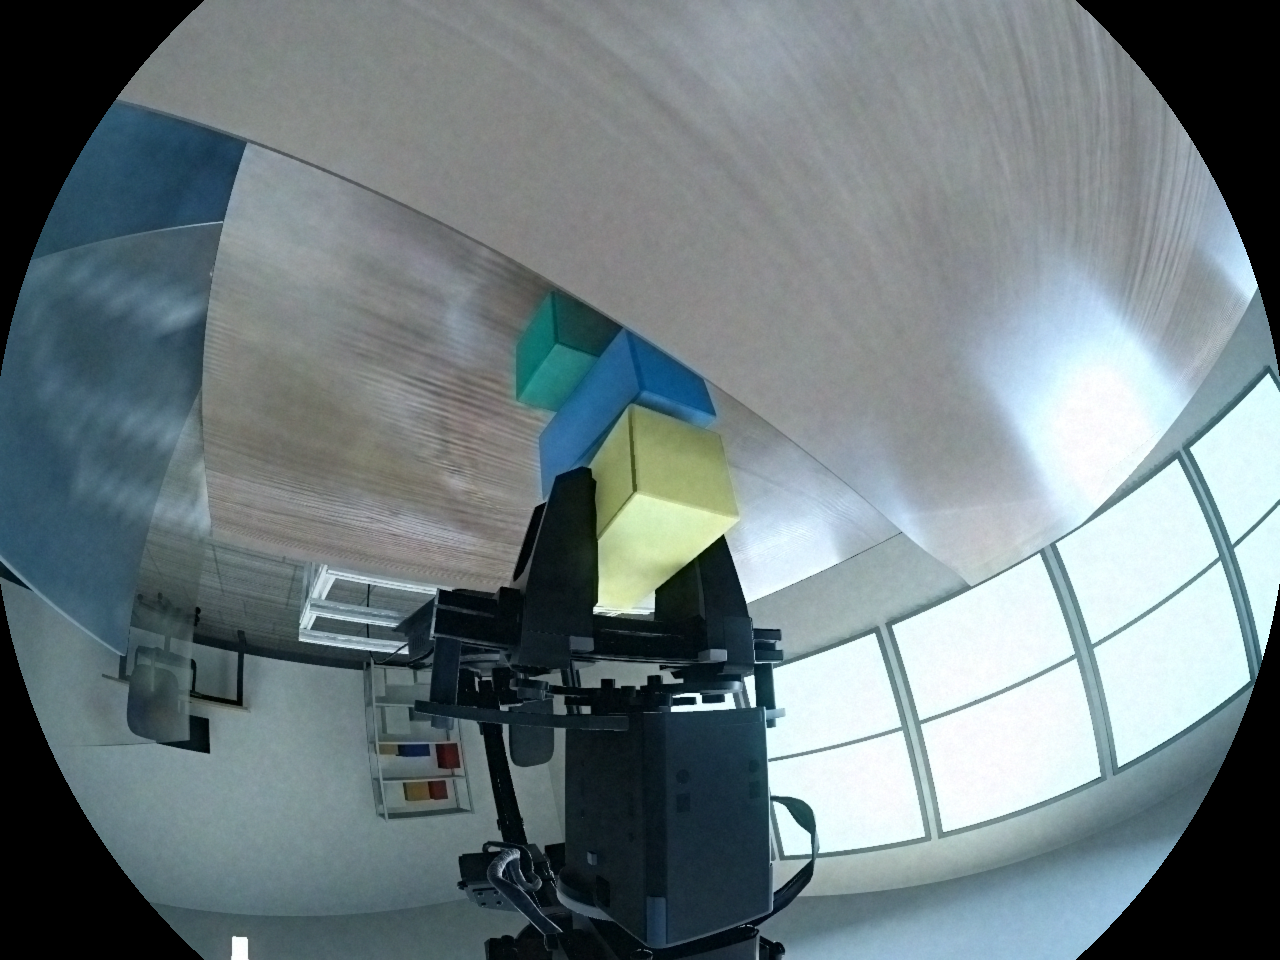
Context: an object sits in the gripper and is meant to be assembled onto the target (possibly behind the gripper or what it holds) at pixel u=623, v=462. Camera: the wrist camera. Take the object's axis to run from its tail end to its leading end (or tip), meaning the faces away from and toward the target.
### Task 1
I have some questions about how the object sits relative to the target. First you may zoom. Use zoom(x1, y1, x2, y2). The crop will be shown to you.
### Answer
zoom(450, 230, 810, 590)
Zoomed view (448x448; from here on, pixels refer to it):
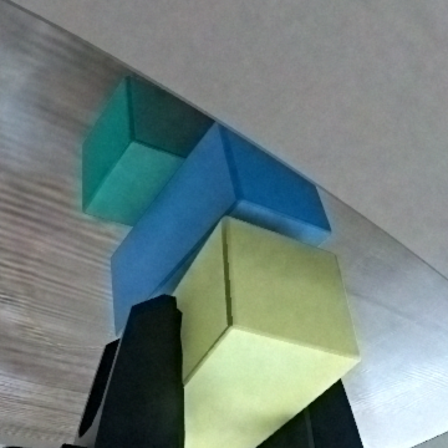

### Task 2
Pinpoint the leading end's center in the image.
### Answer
(219, 315)

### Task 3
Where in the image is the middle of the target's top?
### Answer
(215, 289)

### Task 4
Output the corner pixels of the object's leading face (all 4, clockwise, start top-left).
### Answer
(223, 211), (338, 252), (217, 385), (125, 365)

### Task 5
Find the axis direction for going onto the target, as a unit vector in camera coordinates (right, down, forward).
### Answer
[-0.19, -0.85, 0.50]

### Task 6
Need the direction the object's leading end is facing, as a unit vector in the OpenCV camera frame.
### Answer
[-0.06, -0.79, 0.62]

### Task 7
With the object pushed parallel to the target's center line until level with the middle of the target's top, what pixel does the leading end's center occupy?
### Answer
(214, 289)

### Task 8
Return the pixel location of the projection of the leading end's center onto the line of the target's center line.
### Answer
(220, 315)

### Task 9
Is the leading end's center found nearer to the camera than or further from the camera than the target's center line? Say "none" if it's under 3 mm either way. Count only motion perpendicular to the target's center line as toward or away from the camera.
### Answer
none

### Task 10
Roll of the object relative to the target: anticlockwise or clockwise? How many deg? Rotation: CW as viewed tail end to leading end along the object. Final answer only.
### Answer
anticlockwise, 7.5 degrees

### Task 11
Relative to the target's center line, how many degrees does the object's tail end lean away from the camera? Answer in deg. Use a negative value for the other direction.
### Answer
-8.2

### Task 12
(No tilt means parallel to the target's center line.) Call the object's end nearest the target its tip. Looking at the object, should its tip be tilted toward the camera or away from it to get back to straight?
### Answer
toward

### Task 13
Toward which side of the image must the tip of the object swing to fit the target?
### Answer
Left

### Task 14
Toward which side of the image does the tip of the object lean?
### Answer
Right

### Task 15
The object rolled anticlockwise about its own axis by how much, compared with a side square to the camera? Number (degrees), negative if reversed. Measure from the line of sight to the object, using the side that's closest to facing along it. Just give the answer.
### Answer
-27.8
